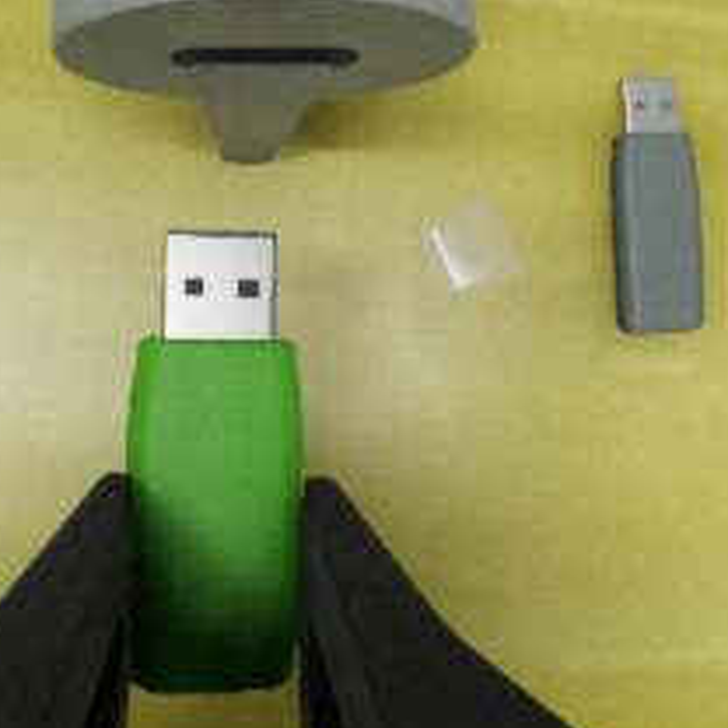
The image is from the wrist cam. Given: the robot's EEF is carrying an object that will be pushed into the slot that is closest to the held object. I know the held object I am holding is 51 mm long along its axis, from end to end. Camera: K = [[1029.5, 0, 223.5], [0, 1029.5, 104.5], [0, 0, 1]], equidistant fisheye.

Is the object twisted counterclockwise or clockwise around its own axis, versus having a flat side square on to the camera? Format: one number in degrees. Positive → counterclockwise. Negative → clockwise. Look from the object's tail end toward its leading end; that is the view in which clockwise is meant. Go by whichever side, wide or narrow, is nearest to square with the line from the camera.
-8

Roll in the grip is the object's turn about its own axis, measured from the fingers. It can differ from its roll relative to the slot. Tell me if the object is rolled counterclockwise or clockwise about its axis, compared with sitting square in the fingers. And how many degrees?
clockwise, 8 degrees

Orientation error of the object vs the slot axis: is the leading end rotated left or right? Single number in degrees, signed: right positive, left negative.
1

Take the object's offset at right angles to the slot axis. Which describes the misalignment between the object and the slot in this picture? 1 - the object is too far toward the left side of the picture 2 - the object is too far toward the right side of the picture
1

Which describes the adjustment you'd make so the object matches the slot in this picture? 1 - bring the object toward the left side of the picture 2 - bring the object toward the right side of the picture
2

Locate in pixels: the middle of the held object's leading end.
(219, 232)

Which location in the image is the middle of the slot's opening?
(264, 58)

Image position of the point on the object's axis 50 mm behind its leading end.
(209, 680)

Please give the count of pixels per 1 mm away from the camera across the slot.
2.2

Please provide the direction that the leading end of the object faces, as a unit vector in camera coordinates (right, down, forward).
[0.02, -0.98, 0.21]

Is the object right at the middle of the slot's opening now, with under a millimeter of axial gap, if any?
no

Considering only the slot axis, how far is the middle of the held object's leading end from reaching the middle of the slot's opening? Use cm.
1.93 cm

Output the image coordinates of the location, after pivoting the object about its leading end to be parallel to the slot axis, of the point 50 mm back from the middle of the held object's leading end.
(221, 679)

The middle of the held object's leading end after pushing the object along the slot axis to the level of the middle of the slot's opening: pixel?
(218, 59)

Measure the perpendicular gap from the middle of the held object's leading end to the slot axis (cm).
0.51 cm
